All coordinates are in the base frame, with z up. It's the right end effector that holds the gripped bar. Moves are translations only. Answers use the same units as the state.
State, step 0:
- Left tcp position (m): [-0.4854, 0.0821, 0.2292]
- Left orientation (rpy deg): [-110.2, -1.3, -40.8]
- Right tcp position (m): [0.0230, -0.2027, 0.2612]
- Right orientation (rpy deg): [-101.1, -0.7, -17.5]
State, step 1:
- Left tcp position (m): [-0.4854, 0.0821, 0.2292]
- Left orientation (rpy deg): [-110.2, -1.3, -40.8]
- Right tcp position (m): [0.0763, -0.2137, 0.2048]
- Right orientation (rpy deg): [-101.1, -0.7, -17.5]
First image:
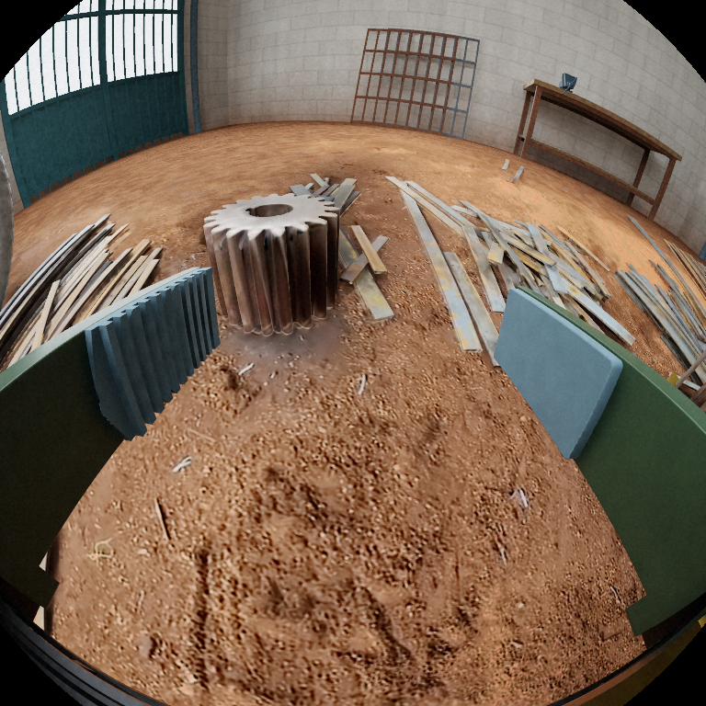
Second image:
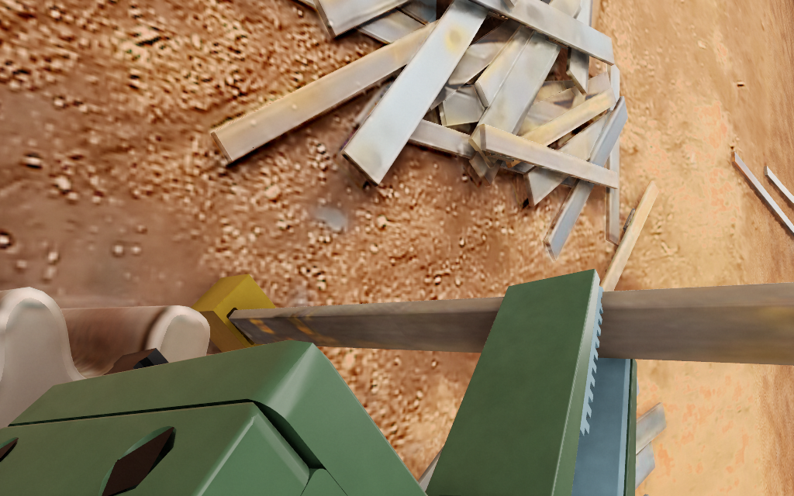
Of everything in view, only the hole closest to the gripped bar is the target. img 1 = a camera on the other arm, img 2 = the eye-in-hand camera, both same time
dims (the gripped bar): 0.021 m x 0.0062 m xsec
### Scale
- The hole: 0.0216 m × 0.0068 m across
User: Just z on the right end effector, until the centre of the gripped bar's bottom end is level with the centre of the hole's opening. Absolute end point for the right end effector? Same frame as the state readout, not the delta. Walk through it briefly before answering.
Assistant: Now at [0.0763, -0.2137, 0.2048]
Move by [0.0000, 0.0000, -0.0018]
x: 0.0763 + 0.0000 = 0.0763
y: -0.2137 + 0.0000 = -0.2137
z: 0.2048 - 0.0018 = 0.2030
Answer: [0.0763, -0.2137, 0.2030]
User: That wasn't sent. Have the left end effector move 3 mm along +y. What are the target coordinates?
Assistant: [-0.4854, 0.0851, 0.2292]
